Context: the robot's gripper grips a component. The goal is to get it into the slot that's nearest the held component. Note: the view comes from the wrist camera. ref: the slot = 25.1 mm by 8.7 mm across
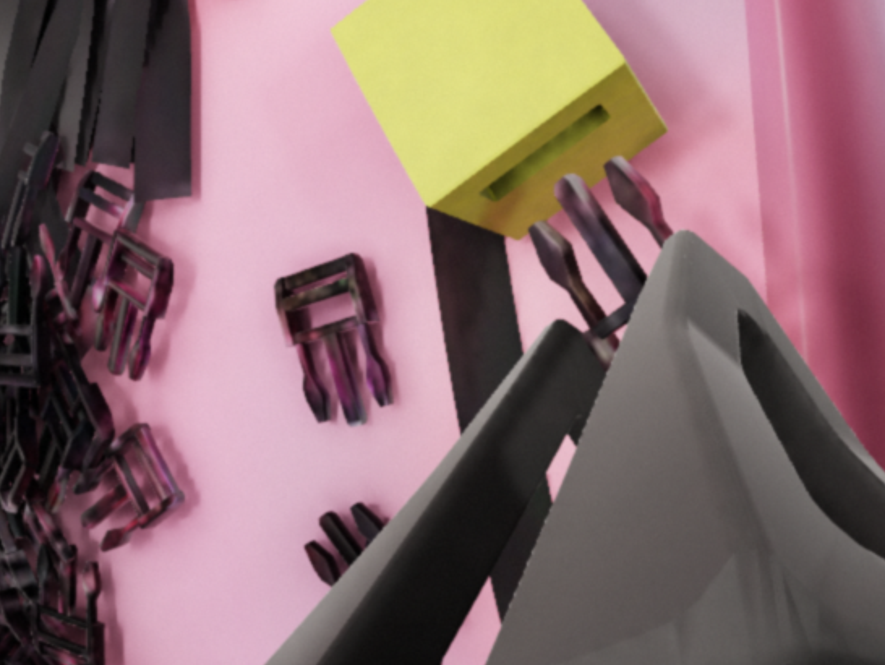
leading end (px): (563,179)
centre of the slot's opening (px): (545,154)
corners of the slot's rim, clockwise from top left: (477,193), (599,103), (611,117), (495,202)
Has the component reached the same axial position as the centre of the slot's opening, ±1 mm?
no
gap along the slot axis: 9.7 mm
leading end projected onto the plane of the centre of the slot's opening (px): (530,129)
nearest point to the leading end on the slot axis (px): (576,201)
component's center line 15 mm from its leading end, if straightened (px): (620,261)
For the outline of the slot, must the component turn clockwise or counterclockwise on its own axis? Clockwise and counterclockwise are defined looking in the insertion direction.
clockwise
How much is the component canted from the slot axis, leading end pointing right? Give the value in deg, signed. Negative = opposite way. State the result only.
1
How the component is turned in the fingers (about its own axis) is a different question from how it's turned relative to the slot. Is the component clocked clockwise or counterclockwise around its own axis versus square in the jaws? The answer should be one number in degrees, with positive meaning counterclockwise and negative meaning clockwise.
2
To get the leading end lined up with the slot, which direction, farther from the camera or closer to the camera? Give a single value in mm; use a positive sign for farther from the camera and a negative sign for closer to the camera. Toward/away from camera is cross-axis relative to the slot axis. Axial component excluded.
13.1
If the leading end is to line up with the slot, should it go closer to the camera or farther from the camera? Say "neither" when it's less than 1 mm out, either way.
farther
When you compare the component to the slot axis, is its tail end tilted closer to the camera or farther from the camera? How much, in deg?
farther, 4 deg
